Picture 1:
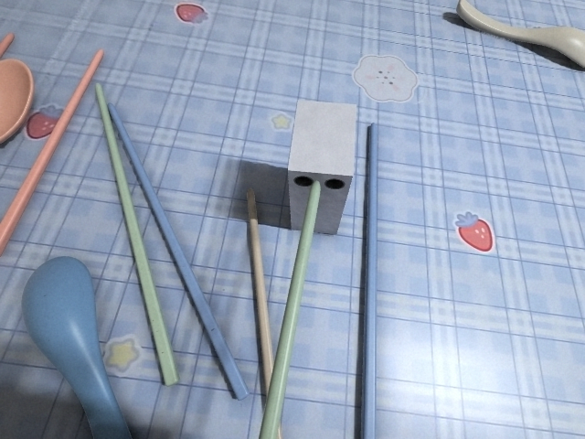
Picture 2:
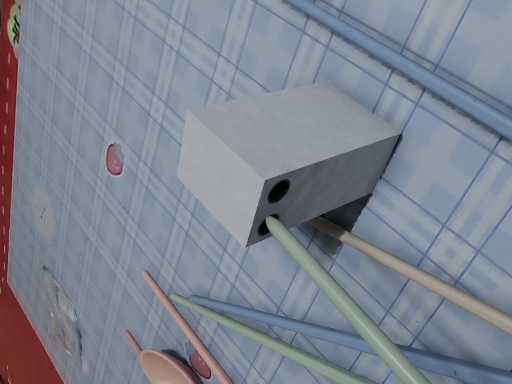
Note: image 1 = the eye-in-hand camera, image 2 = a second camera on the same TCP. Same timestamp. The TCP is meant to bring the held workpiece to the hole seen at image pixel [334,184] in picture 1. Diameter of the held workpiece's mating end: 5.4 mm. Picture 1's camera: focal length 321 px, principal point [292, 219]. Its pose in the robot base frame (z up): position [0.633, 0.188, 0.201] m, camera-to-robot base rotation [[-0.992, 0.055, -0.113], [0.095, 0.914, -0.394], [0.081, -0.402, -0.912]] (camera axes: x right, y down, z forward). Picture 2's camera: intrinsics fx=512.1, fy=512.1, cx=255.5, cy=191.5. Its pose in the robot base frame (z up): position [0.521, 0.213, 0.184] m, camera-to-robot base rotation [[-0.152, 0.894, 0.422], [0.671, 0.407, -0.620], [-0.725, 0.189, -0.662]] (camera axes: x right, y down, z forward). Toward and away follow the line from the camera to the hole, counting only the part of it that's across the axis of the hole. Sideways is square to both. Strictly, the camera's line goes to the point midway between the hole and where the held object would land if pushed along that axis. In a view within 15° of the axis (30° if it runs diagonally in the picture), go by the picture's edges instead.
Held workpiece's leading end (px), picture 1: [316, 180]
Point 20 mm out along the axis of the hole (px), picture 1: [332, 220]
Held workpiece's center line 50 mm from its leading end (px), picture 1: [297, 280]
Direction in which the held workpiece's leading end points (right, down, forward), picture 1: [0.19, -0.89, 0.42]
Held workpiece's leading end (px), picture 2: [266, 217]
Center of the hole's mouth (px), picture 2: [279, 191]
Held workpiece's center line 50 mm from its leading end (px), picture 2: [368, 330]
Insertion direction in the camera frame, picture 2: [-0.62, -0.59, 0.52]
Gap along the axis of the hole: 1.5 mm
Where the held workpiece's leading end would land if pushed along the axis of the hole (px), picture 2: [264, 214]
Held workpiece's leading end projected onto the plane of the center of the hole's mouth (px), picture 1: [317, 178]
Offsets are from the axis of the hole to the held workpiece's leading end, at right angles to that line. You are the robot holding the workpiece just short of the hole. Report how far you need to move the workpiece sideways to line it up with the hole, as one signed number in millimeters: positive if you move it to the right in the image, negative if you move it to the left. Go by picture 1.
+8.8 mm
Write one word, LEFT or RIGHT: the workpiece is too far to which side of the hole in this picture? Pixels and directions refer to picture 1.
LEFT
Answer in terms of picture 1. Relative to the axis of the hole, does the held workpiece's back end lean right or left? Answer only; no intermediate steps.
Left
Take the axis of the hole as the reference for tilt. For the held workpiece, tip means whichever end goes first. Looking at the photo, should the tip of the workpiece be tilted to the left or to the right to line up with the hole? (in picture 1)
To the left.
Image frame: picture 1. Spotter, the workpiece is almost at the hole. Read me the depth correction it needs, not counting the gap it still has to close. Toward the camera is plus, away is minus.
-4.4 mm
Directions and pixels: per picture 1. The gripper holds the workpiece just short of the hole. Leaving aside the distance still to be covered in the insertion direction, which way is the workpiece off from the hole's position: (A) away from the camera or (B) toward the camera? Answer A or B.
B
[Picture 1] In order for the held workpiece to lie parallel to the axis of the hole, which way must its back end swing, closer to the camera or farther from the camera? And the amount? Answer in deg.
Farther, 1.0°
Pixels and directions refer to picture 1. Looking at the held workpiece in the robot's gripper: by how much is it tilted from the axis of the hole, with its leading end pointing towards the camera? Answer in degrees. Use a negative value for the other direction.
-1.0
